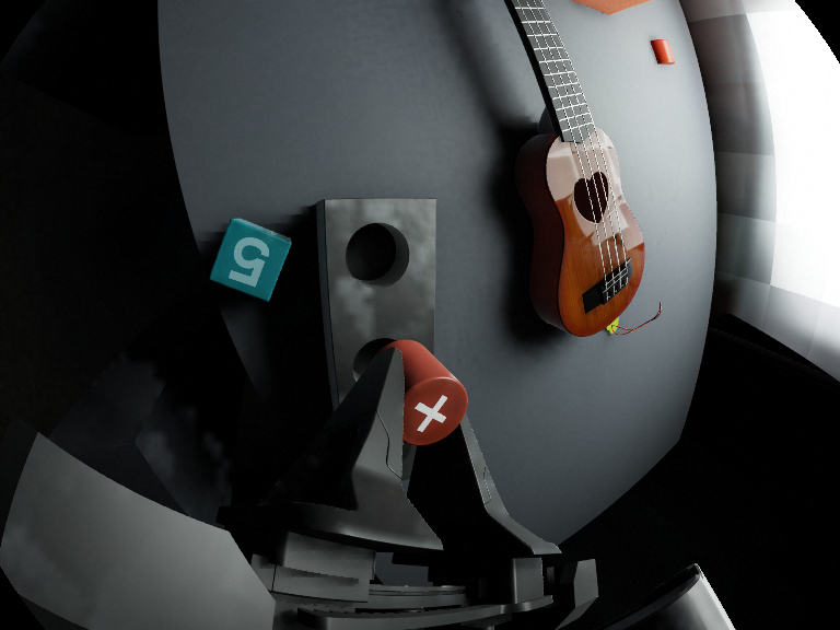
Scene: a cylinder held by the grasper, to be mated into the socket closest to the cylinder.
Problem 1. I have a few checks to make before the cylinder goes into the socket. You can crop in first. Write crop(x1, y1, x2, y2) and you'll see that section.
crop(300, 280, 470, 450)
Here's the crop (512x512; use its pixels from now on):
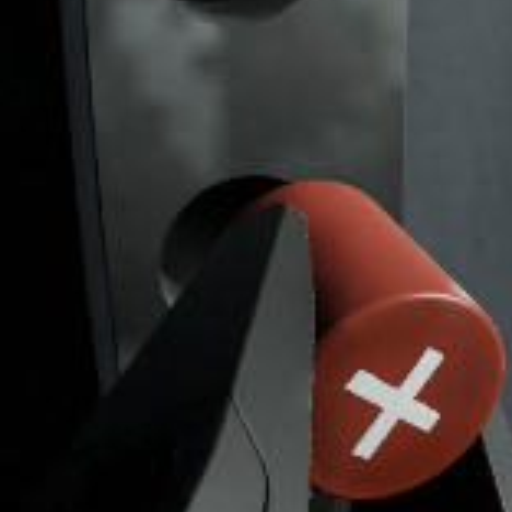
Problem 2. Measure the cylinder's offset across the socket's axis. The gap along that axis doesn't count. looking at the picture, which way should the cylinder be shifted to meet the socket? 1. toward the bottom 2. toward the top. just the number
1
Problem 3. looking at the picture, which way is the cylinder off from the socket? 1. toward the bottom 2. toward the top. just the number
2
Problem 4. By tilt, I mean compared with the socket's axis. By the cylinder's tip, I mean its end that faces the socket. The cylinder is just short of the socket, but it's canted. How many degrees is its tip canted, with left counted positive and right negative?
+2°
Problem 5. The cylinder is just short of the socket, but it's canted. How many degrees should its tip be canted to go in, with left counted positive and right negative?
-2°
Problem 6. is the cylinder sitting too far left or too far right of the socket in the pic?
too far right
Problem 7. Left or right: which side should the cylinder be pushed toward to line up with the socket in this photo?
left
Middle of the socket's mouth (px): (247, 261)
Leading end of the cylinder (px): (300, 274)
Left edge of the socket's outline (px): (158, 275)
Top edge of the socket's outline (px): (243, 175)
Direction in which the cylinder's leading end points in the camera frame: [-0.42, -0.32, 0.85]
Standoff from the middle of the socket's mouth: 25 mm
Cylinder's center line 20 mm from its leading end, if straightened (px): (354, 343)
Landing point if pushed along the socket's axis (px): (250, 208)
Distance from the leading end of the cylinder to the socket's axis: 9 mm
